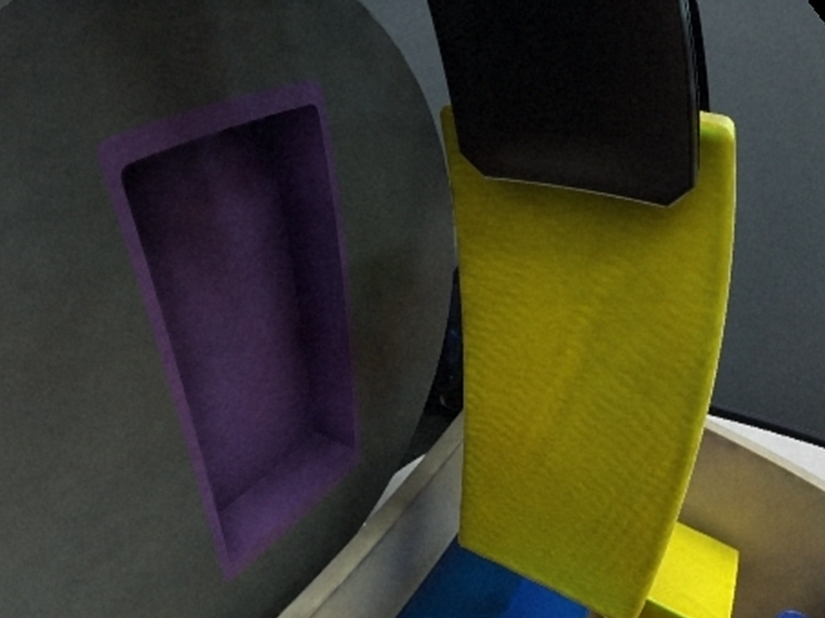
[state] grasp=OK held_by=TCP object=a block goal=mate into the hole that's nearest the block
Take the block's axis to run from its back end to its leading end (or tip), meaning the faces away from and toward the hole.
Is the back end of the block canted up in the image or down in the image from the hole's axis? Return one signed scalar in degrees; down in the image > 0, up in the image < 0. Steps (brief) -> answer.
Leading end at [505, 321]
20 mm back along its center line: [646, 360]
If it were straight, that would be at [644, 374]
The difference has a component of 13.5 px up in the image
At about 8.1 px/mm, that's 13.5 / 8.1 = 1.7 mm
Its back end leans asin(1.7 / 20) = 5° that way, so its leading end points down in the image
Answer: -5
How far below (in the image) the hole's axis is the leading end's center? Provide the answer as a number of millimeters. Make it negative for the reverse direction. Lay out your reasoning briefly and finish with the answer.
Leading end at [505, 321], hole at [276, 348]
Gap along the axis ≈ 25.8 mm
Pushed straight in, it lands at [351, 276]
Its miss has a component of 89.6 px up in the image
Scale that way ≈ 6.64 px/mm
Offset = 89.6 / 6.64 = 13.5 mm
Answer: -13.5
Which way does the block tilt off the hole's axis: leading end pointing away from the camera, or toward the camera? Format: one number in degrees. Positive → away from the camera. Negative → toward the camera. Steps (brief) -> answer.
If it were straight, the block would be seen about 72° from end-on
It's seen about 69° from end-on
Its back end leans 72 - 69 = 3° toward the camera, so its leading end points away from the camera
Answer: 3
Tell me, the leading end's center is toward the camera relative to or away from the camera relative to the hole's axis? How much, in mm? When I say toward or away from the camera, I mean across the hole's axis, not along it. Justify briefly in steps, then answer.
Leading end at [505, 321], hole at [276, 348]
Gap along the axis ≈ 25.8 mm
Pushed straight in, it lands at [351, 276]
Its miss has a component of 55.7 px away from the camera
Scale that way ≈ 3.99 px/mm
Offset = 55.7 / 3.99 = 14.0 mm
Answer: away, 14.0 mm
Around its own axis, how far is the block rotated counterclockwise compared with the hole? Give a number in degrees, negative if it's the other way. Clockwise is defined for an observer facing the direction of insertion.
-3
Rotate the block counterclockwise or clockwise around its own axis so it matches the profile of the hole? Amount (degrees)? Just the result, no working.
counterclockwise, 3°
